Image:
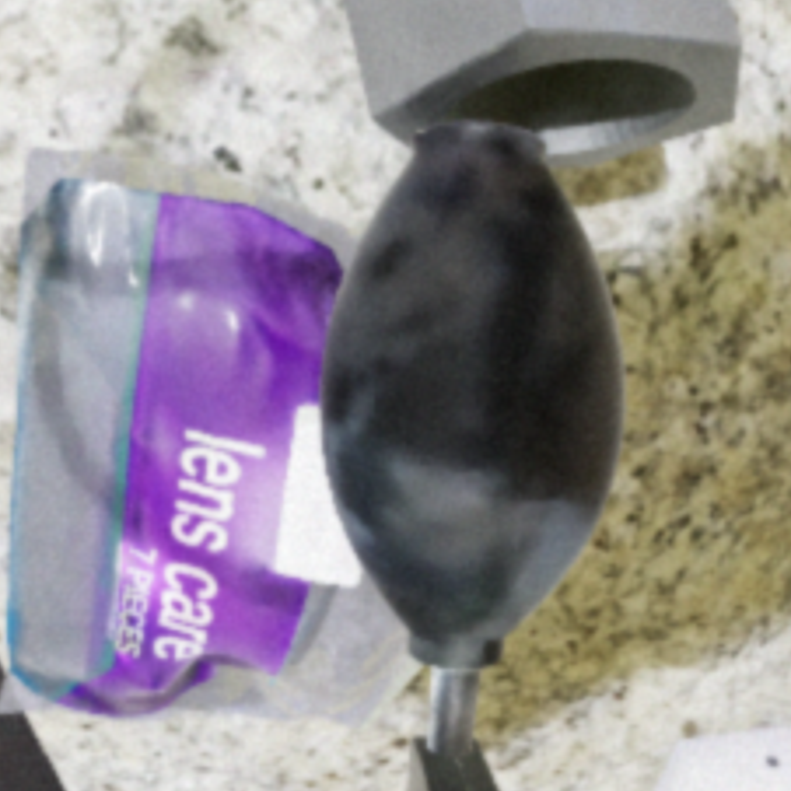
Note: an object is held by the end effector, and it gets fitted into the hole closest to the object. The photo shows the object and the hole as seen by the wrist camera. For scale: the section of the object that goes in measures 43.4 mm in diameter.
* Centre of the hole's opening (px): (569, 113)
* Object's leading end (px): (478, 139)
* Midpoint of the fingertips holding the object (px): (438, 779)
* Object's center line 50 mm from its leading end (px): (473, 412)
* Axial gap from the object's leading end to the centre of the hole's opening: 5.1 mm
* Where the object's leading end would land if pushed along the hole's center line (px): (472, 114)
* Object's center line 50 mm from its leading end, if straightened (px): (530, 410)
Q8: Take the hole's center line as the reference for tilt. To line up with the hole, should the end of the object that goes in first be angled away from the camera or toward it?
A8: away
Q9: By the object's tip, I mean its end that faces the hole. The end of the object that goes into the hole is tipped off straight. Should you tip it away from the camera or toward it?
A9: away
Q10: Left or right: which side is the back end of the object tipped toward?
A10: Left
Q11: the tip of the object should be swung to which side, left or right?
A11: left
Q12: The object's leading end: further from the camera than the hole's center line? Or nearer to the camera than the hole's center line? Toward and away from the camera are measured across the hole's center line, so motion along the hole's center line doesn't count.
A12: Nearer
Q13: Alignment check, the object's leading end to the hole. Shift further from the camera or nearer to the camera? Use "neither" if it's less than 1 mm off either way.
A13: Further
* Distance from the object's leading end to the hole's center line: 18.9 mm
